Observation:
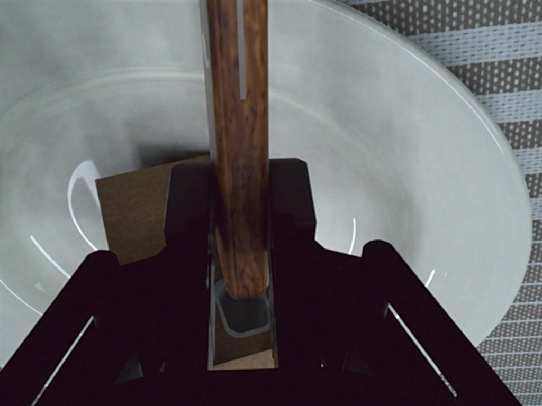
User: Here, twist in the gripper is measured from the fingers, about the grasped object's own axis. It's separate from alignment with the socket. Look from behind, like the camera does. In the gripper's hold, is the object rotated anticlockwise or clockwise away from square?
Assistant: It's rotated anticlockwise by 10.4 degrees.
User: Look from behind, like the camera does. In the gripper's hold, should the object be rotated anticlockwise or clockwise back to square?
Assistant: It should be rotated clockwise by 10.4 degrees.
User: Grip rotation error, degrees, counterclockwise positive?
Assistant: +10.4°
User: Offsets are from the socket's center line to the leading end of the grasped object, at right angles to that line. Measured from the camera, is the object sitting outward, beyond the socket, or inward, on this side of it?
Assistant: Inward
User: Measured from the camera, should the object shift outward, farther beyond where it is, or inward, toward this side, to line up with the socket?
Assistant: Outward
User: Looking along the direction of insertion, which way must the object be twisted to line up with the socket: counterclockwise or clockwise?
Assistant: counterclockwise
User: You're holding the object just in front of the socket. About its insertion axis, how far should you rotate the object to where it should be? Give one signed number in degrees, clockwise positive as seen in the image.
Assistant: -5.4°
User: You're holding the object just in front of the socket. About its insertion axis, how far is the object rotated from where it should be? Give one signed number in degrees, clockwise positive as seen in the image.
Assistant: +5.4°
